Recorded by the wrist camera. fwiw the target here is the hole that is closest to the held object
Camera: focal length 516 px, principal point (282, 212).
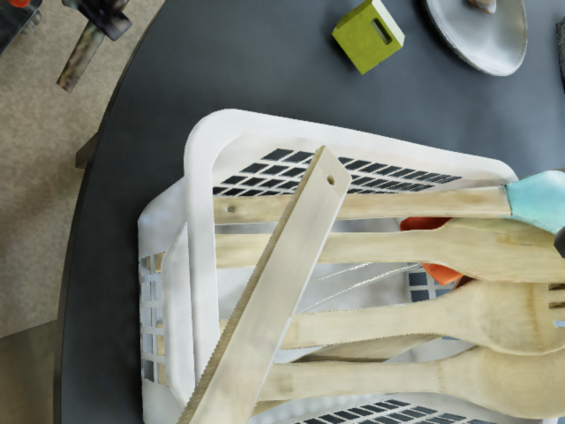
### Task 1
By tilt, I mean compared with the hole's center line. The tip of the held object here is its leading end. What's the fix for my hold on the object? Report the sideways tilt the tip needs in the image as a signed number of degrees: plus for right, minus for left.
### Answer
-5°
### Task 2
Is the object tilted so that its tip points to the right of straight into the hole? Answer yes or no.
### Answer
yes
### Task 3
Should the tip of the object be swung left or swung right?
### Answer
It should be swung left.
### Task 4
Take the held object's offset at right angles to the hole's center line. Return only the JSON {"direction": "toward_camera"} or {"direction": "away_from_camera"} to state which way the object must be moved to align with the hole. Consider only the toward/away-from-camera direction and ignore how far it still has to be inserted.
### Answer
{"direction": "toward_camera"}
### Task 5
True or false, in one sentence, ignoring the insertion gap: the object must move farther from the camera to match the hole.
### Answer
False, it must not move farther from the camera.
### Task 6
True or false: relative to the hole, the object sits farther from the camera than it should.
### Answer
True
